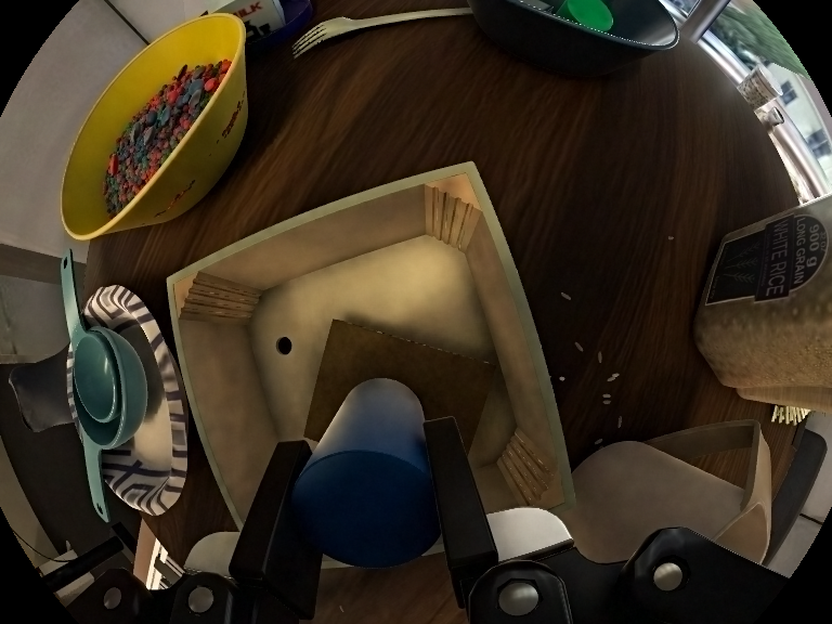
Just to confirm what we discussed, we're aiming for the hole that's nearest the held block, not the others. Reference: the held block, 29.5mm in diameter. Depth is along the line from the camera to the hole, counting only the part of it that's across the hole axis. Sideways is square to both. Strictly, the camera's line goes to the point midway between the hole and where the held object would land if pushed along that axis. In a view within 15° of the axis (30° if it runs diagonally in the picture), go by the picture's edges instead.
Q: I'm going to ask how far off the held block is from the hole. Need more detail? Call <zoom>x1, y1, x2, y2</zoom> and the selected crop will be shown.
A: <zoom>240, 270, 520, 550</zoom>
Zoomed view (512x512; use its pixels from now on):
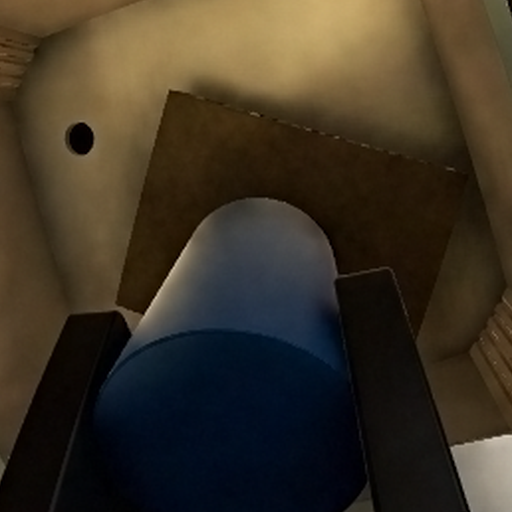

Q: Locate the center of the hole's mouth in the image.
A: (271, 268)

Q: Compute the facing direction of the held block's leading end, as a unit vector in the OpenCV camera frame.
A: [-0.05, -0.01, 1.00]

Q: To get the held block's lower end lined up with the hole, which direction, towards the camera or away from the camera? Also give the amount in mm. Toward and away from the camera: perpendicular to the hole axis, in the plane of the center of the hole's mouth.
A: away, 6.0 mm

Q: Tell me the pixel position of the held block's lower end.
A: (259, 269)

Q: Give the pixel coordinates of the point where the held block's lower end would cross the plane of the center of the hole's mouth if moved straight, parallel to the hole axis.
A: (275, 243)

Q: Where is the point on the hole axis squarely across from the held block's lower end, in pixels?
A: (255, 298)

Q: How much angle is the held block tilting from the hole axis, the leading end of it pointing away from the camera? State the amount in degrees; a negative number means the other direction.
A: -1.7

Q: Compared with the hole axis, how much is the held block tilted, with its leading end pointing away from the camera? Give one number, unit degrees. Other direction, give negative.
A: -1.7

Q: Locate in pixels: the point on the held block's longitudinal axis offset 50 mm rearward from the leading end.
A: (238, 406)

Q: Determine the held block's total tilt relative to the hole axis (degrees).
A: 7.2°
